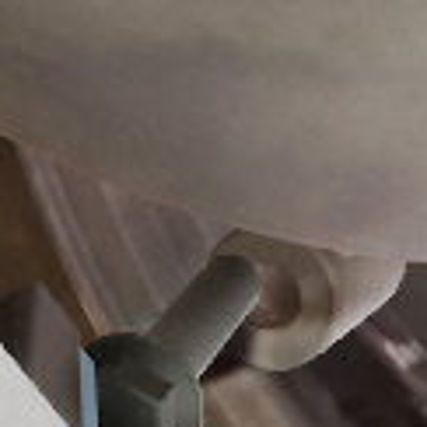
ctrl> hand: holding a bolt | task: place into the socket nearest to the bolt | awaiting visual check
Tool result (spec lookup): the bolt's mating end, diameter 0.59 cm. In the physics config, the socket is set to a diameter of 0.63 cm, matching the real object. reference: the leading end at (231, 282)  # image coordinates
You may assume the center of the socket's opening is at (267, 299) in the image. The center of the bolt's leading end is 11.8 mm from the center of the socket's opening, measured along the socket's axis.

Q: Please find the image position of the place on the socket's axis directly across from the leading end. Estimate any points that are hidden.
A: (228, 327)

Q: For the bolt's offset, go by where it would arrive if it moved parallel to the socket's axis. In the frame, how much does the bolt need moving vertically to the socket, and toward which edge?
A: 4.5 mm, toward the bottom edge

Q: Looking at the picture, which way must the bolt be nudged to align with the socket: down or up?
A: Down

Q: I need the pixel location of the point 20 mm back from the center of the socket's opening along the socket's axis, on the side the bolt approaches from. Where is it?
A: (198, 349)

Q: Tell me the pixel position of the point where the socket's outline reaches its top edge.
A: (266, 267)

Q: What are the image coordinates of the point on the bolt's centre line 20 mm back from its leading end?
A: (177, 348)

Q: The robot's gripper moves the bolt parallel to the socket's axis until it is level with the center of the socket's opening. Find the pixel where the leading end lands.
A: (271, 255)

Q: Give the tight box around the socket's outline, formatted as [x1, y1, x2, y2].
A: [237, 268, 297, 330]

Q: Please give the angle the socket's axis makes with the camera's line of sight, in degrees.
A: 23

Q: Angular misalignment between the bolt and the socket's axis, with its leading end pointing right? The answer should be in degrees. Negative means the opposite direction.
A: -6

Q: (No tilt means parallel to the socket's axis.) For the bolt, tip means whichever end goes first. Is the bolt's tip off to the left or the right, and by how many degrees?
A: The left, 6°

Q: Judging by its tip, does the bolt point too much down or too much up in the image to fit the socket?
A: up

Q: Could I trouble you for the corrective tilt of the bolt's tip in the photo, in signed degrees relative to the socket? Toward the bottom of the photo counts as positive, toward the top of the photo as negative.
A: +4°

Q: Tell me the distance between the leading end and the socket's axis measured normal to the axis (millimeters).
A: 4.6
